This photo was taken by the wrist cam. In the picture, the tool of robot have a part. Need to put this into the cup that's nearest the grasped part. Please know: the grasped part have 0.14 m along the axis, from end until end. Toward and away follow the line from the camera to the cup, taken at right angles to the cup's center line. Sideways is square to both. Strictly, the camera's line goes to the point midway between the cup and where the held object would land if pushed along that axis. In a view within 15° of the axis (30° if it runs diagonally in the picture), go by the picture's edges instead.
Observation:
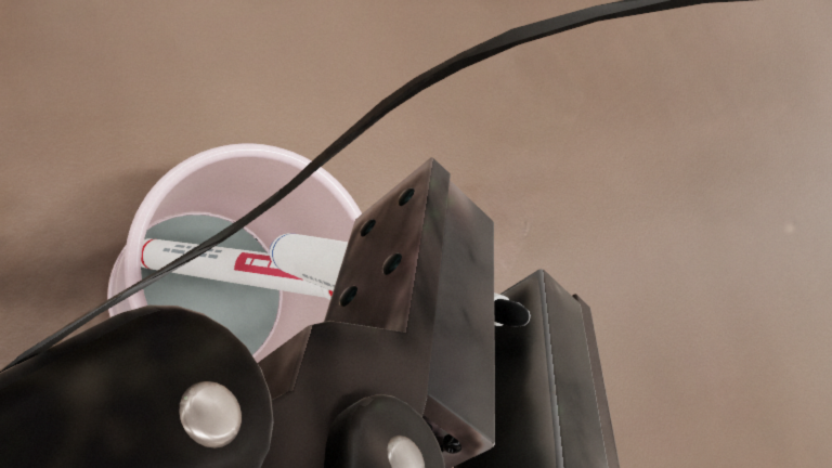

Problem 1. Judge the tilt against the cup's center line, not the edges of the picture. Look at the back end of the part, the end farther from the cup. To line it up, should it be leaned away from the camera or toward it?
Away

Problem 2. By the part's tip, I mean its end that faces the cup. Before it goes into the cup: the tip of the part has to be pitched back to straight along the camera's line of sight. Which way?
Toward the lens

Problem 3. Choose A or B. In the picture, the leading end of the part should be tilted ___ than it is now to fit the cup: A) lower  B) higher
A

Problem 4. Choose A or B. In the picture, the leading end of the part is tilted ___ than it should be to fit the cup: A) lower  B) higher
B

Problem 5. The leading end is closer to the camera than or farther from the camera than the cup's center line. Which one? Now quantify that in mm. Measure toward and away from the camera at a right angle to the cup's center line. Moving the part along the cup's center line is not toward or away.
8.2 mm farther

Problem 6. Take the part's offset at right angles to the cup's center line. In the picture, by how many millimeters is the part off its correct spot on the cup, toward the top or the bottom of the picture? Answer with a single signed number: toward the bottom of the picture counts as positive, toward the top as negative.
-1.2 mm

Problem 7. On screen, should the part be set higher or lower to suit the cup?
lower

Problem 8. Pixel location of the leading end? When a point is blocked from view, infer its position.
(285, 251)

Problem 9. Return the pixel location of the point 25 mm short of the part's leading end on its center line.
(305, 257)

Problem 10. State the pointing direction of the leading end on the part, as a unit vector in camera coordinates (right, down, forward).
[-0.45, -0.05, 0.89]

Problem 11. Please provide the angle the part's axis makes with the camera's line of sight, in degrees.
16

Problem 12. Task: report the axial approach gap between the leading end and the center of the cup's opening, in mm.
1.4

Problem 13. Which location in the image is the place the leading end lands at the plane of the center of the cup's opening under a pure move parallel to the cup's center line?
(283, 252)

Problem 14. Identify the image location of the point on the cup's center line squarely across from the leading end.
(266, 264)

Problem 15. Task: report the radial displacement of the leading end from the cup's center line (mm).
8.2
